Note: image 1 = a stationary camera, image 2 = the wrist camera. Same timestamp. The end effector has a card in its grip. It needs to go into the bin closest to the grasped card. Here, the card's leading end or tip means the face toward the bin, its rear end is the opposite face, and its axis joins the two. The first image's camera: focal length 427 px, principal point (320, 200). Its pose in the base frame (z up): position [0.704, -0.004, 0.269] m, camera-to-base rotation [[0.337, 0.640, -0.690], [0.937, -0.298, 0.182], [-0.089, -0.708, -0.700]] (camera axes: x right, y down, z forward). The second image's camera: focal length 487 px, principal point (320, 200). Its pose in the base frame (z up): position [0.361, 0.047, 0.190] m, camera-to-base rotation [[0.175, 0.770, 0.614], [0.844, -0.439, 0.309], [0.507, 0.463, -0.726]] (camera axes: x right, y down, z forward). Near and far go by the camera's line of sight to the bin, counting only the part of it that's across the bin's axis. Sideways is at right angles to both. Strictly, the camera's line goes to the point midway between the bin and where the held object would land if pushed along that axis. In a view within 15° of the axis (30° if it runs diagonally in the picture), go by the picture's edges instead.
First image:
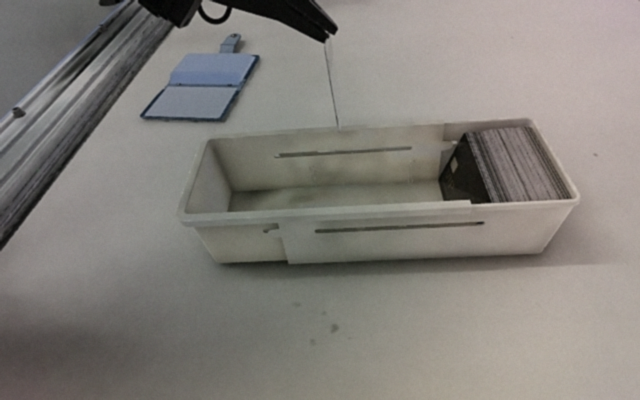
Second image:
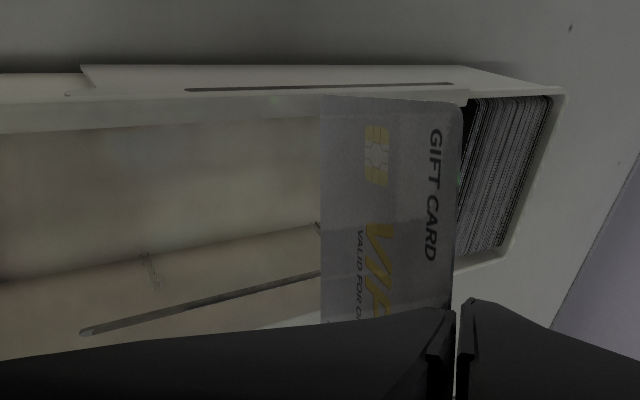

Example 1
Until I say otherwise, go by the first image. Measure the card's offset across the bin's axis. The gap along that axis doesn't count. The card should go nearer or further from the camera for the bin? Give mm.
Nearer, 16.2 mm.

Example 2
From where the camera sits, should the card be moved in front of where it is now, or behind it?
in front

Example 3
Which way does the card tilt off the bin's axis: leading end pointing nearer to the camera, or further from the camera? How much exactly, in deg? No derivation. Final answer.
15.9 degrees nearer

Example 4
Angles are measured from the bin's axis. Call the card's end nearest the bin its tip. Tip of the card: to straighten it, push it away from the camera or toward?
Away

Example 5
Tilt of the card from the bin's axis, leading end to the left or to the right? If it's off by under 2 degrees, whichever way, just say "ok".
right

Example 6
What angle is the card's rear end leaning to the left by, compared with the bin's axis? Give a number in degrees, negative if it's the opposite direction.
6.3
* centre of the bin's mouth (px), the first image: (370, 164)
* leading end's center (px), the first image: (340, 113)
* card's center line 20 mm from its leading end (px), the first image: (335, 86)
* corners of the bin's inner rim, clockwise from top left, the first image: (210, 138), (531, 117), (580, 198), (183, 218)
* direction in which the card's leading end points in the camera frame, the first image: [0.18, 0.86, 0.47]
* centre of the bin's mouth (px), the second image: (313, 224)
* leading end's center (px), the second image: (321, 248)
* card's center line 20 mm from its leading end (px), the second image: (356, 272)
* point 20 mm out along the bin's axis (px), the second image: (342, 253)
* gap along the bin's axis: 35.1 mm
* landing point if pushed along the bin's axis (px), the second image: (268, 192)
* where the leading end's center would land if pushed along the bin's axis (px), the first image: (342, 152)

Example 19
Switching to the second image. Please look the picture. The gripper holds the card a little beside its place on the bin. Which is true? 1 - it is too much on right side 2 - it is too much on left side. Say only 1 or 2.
2
